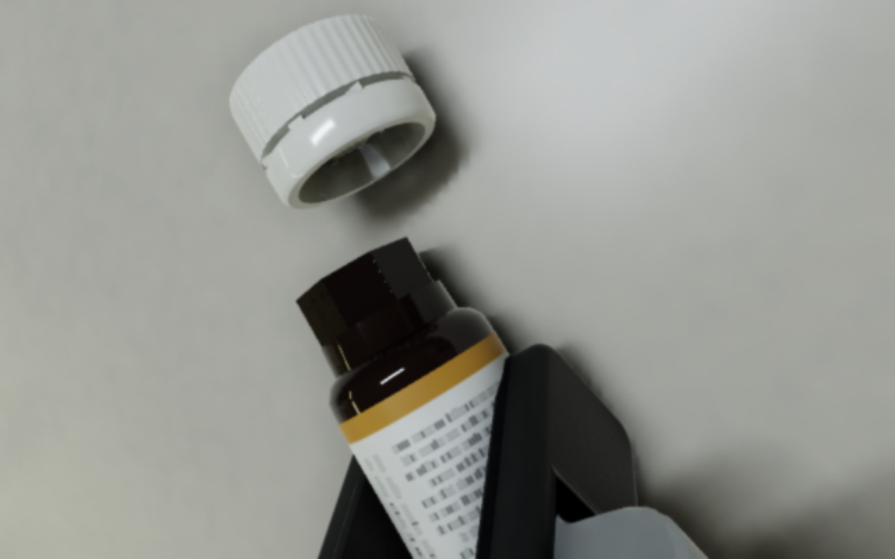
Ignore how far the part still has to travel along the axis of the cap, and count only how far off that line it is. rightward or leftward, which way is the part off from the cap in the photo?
leftward
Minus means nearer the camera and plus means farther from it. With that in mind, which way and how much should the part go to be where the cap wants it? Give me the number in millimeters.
-6 mm
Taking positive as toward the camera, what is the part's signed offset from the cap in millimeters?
-6 mm
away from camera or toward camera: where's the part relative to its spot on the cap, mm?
away from camera, 6 mm
